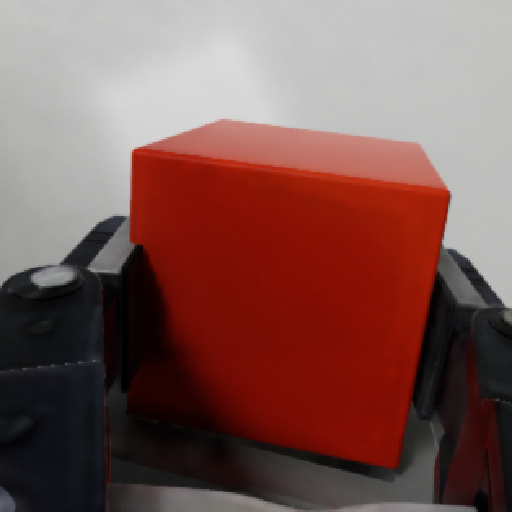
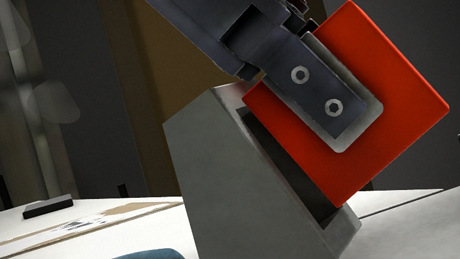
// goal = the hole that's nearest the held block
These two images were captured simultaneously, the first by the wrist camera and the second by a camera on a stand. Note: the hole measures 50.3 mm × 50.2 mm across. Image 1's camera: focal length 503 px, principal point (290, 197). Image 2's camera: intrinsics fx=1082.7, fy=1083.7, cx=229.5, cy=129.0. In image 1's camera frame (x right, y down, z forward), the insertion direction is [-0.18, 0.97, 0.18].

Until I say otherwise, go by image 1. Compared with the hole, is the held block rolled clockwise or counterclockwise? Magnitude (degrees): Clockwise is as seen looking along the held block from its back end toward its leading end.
clockwise, 1 degree
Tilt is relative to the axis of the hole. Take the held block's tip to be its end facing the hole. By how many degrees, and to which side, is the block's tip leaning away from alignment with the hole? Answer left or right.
4 degrees, right
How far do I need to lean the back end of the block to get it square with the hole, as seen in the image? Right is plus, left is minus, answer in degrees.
4°
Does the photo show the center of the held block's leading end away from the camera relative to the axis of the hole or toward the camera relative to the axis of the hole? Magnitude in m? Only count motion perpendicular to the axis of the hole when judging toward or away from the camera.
toward, 0.002 m
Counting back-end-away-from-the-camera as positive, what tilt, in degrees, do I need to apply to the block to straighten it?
5 degrees
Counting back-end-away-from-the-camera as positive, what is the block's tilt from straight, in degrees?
-5 degrees
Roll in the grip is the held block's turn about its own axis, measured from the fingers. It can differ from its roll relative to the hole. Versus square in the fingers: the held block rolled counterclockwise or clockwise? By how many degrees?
clockwise, 10 degrees
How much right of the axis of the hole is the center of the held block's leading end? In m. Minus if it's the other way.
0.001
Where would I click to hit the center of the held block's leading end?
(281, 365)
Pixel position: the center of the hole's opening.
(276, 377)
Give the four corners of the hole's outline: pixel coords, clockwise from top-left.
(203, 311), (381, 352), (395, 483), (122, 414)
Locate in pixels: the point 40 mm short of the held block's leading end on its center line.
(300, 190)
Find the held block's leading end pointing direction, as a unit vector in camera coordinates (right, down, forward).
[-0.10, 0.96, 0.26]
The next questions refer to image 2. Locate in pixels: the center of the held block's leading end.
(298, 149)
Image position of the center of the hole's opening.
(292, 160)
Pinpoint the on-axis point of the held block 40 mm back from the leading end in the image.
(382, 73)
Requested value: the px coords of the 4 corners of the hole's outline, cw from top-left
(234, 109), (265, 99), (343, 206), (323, 230)
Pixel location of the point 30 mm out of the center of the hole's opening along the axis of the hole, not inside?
(359, 111)
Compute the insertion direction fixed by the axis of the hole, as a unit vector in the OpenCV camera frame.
[-0.77, 0.58, 0.24]
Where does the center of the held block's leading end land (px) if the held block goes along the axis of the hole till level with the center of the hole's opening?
(288, 156)
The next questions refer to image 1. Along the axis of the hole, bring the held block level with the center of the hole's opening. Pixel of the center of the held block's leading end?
(277, 382)
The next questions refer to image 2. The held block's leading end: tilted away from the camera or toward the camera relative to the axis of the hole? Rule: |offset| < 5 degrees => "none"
none
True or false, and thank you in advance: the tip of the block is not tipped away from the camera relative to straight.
True
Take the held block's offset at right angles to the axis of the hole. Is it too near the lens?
Yes
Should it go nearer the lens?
No
